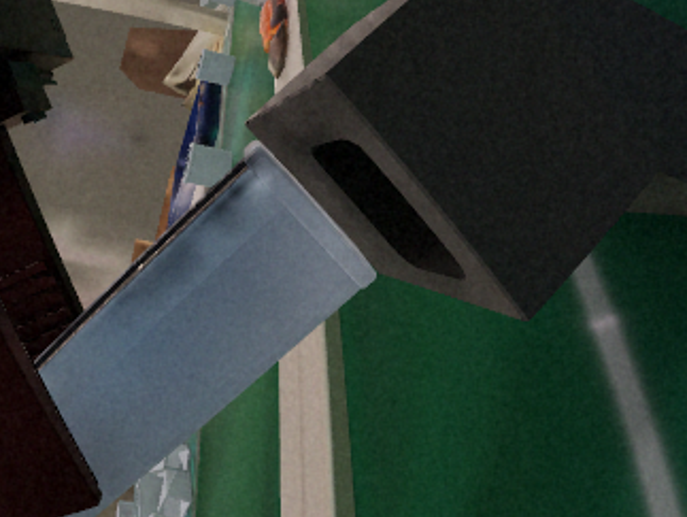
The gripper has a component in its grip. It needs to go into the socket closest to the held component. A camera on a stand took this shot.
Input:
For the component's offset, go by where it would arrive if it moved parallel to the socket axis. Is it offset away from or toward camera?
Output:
Away
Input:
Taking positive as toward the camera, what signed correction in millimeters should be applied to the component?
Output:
+6.7 mm
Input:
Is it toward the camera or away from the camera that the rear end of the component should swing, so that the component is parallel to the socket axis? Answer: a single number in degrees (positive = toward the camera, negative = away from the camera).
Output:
12.0
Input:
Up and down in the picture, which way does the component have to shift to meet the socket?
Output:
Down
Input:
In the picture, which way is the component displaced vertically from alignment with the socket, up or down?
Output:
Up
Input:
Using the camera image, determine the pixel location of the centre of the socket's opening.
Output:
x=384, y=210
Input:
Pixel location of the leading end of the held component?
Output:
x=314, y=202
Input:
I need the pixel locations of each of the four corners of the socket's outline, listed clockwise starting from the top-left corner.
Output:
x=304, y=148, x=352, y=136, x=475, y=284, x=408, y=265
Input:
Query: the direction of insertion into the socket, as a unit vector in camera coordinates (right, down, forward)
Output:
[0.72, -0.70, 0.02]
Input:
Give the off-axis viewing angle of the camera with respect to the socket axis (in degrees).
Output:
75.9
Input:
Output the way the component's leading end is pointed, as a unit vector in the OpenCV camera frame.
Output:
[0.73, -0.66, -0.19]
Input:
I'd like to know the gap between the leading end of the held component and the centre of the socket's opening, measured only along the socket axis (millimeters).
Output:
7.2
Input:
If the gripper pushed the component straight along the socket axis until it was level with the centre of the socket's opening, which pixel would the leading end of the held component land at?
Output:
x=341, y=177
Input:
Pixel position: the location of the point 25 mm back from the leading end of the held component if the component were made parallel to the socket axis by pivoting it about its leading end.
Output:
x=221, y=293
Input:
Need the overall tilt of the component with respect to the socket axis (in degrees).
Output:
12.2
